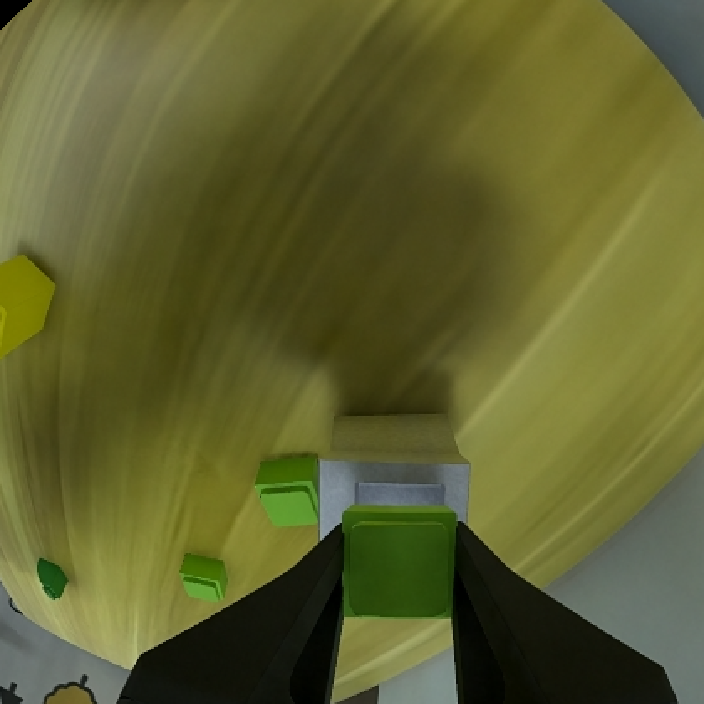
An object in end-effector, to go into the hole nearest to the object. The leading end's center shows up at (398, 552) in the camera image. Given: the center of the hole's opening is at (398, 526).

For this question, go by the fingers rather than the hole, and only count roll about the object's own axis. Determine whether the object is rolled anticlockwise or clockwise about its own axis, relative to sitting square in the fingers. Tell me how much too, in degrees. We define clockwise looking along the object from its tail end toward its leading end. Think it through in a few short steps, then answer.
Across its leading end, its midline runs from (350, 551) to (447, 552)
Square in the fingers, that would run from (350, 550) to (447, 553)
So it's rolled about 1° anticlockwise
Answer: 1 degree anticlockwise
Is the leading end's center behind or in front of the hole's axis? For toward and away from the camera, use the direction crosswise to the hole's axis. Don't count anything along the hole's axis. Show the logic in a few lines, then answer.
Leading end at (398, 552), hole at (398, 526)
Gap along the axis ≈ 21.1 mm
Pushed straight in, it lands at (398, 531)
Its miss has a component of 4.8 px away from the viewer
Scale that way ≈ 2.45 px/mm
Offset = 4.8 / 2.45 = 2.0 mm
Answer: behind
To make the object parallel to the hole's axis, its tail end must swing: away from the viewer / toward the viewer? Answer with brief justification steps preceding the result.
Leading end at (398, 552)
20 mm back along its center line: (398, 568)
If it were straight, that would be at (398, 580)
The difference has a component of 10.8 px toward the viewer
At about 3.16 px/mm, that's 10.8 / 3.16 = 3.4 mm
Its tail end leans asin(3.4 / 20) = 10° that way, so its leading end points away from the viewer
Answer: away
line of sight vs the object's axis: 13 degrees
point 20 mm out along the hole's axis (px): (398, 546)
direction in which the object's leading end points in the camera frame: [0.02, 0.16, 0.99]
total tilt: 10 degrees
